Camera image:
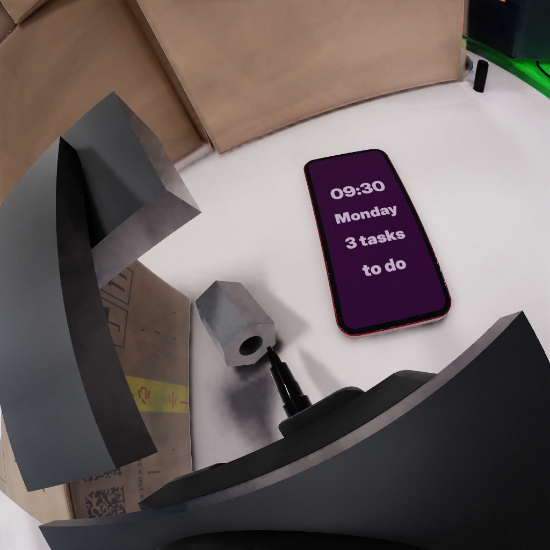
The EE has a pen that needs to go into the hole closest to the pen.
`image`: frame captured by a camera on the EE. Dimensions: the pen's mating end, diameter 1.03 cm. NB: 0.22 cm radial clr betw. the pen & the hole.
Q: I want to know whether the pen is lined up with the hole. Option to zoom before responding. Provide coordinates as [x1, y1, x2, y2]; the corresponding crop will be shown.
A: [220, 290, 320, 390]
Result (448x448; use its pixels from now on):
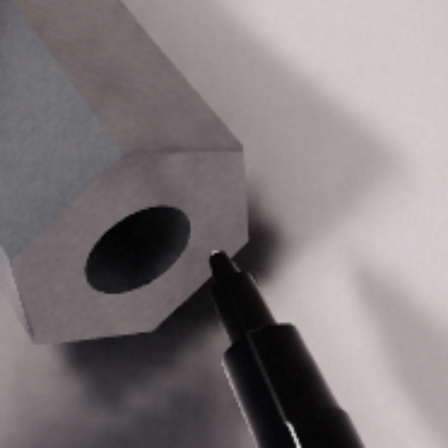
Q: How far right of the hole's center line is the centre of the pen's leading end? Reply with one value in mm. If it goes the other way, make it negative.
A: 8
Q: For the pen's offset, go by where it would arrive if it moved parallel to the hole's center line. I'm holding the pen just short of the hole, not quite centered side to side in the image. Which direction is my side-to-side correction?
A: Leftward.
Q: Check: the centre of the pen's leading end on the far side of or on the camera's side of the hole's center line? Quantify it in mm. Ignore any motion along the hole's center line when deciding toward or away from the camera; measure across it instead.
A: Far side, 6 mm
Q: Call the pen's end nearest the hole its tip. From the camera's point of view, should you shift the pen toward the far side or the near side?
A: The near side
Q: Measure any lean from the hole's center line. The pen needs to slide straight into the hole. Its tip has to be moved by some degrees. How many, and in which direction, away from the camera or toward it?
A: 2.2 degrees, away from the camera.
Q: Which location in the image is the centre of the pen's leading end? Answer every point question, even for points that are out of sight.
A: [214, 250]
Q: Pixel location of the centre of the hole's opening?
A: [138, 250]
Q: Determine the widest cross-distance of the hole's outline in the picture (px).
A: 119 px
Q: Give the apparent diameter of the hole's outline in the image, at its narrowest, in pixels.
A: 68 px
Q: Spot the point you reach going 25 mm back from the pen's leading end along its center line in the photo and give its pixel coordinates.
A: [294, 416]
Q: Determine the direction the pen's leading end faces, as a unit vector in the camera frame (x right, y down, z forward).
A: [-0.38, -0.63, 0.68]
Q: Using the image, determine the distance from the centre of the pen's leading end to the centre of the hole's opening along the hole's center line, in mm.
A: 3 mm
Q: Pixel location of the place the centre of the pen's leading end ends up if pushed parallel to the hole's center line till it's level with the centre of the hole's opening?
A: [202, 235]
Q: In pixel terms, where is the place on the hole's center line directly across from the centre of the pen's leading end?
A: [150, 266]
